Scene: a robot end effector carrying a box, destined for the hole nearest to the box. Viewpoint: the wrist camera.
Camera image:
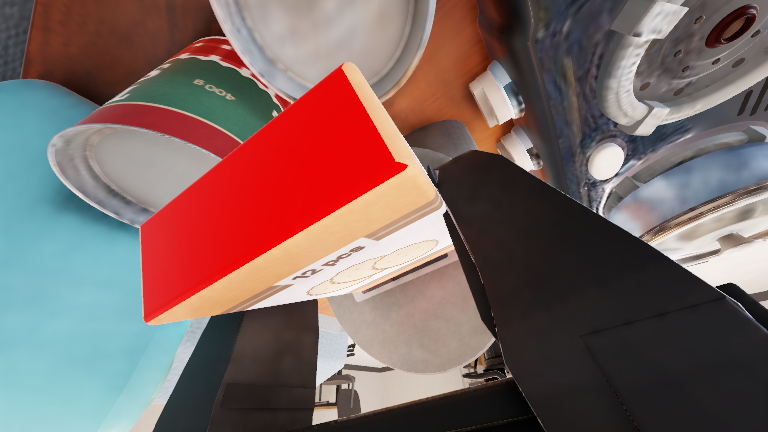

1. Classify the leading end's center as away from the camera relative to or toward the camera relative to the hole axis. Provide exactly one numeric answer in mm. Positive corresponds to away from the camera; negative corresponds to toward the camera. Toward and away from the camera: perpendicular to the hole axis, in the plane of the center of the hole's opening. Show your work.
Leading end at x=402, y=247, hole at x=391, y=257
Gap along the axis ≈ 7.6 mm
Pushed straight in, it lands at x=411, y=245
Its miss has a component of 21.9 px toward the camera
Scale that way ≈ 1.95 px/mm
Offset = 21.9 / 1.95 = 11.2 mm
Answer: -11.2
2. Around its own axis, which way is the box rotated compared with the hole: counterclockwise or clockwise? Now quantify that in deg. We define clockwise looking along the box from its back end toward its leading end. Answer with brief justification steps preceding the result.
Across its leading end, its midline runs from x=393, y=226 to x=411, y=269
Matched to the hole, that would run from x=394, y=226 to x=411, y=269
So it's rolled about 1° counterclockwise
Answer: counterclockwise, 1 degree
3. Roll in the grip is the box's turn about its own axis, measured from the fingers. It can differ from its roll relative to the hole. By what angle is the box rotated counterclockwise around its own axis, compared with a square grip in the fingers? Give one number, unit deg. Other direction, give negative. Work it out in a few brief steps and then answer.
Across its leading end, its midline runs from x=393, y=226 to x=411, y=269
Square in the fingers, that would run from x=394, y=226 to x=411, y=269
So it's rolled about 2° counterclockwise
Answer: +2
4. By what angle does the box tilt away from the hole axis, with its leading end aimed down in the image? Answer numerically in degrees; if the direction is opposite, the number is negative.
+8
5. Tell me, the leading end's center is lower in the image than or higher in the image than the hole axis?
higher
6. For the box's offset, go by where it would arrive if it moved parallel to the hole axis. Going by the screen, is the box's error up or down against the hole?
The error is up on the screen.
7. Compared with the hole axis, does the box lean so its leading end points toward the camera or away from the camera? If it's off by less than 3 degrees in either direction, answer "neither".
away
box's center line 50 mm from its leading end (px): x=326, y=227
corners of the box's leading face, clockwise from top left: x=347, y=251, x=446, y=198, x=470, y=242, x=361, y=292
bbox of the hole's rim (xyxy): [347, 212, 448, 295]
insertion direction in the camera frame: [0.55, 0.02, 0.83]
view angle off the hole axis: 33 degrees
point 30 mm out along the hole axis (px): x=346, y=268
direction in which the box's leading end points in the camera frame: [0.40, 0.20, 0.89]
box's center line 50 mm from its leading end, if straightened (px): x=296, y=267
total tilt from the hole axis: 14 degrees
